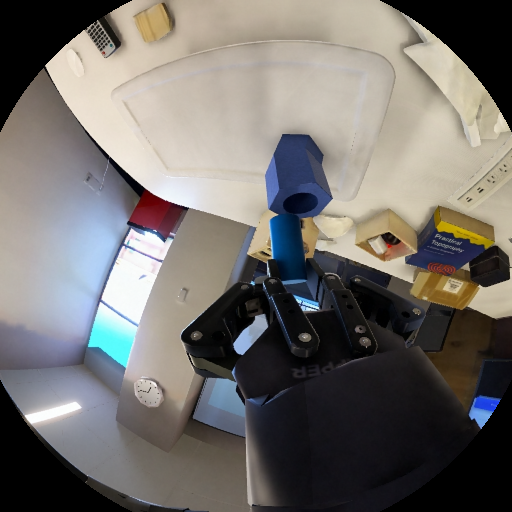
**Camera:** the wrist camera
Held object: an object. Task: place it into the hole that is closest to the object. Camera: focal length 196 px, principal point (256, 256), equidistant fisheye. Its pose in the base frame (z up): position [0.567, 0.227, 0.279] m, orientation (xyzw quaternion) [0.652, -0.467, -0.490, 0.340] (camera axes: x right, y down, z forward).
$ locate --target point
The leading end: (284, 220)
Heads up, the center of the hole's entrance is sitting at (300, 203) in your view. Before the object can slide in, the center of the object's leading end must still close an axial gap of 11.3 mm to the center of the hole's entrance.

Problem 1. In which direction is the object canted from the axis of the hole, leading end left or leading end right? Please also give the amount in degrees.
Right, 0.9°
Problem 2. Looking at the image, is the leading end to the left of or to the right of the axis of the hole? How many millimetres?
Left, 17.8 mm
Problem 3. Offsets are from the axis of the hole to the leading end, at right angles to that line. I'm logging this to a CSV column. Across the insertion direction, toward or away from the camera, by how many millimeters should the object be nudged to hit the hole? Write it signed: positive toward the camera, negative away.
7.0
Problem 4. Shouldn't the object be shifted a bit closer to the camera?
Yes
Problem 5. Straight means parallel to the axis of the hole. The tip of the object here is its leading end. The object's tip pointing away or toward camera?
toward
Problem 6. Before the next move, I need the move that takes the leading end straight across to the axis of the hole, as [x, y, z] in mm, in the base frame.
[12.4, -13.2, -6.3]
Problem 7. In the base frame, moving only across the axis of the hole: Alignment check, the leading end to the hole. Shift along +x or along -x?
+x
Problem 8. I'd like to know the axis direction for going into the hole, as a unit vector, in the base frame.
[-0.10, 0.35, -0.93]
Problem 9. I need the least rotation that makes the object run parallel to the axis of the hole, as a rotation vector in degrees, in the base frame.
[-1, 6, 2]
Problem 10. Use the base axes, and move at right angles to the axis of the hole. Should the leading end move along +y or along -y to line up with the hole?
-y
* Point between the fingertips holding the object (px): (289, 267)
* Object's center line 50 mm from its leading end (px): (289, 272)
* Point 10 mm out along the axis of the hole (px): (302, 212)
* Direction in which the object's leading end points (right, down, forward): [-0.05, -0.96, 0.26]
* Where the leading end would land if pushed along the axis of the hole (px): (283, 210)
